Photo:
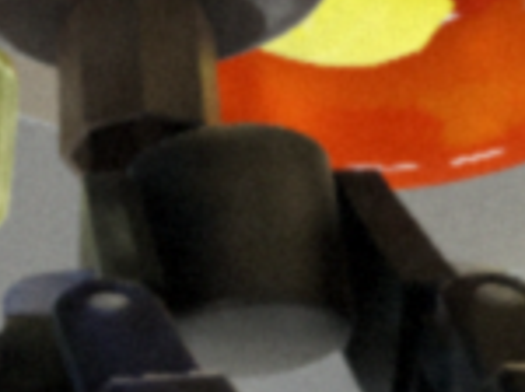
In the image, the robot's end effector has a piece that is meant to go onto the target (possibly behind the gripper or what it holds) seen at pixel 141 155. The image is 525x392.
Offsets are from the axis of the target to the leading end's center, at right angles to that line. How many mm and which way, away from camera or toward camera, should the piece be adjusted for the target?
5.2 mm away from the camera.
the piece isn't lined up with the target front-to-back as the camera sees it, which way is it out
forward, toward the camera
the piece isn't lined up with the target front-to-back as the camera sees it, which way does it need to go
back, away from the camera
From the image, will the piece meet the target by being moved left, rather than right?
Yes
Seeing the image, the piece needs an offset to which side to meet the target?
The left
